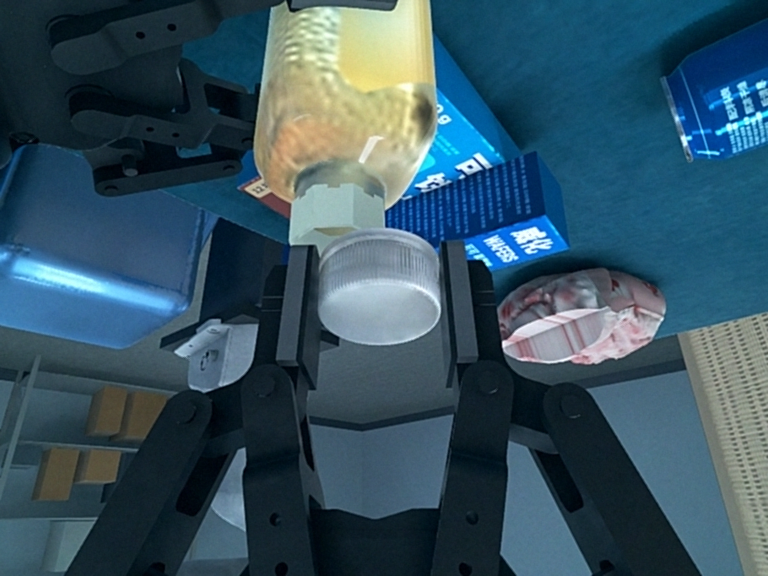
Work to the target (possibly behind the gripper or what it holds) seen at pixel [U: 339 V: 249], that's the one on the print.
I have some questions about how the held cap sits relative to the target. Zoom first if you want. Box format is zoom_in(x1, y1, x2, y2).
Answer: zoom_in(170, 60, 510, 400)
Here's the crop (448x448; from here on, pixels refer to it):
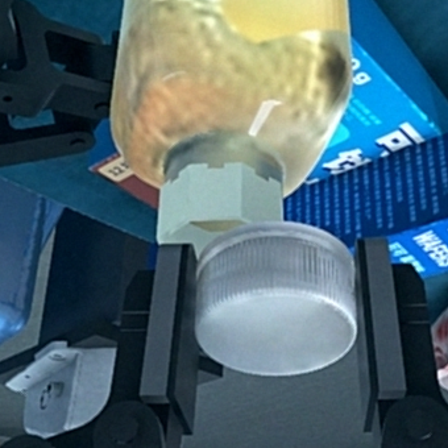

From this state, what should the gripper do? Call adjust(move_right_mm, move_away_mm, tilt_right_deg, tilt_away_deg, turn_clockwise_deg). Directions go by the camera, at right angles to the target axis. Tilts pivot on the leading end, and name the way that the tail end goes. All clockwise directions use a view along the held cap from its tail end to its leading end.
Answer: adjust(-12.5, 2.2, 1, 10, 0)

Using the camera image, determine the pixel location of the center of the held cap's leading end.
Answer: (275, 273)

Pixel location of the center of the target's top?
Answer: (222, 249)

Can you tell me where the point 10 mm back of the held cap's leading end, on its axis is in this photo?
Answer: (275, 308)

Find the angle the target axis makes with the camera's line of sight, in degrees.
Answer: 61°

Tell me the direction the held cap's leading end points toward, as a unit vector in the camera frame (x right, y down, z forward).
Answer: [-0.01, -0.82, 0.58]

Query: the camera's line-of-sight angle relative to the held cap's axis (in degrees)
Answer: 52°

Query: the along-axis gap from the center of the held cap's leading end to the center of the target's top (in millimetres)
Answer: 7 mm

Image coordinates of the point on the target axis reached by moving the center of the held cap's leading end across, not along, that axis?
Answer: (222, 277)

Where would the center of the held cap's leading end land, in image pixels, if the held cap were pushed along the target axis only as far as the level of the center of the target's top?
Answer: (275, 245)
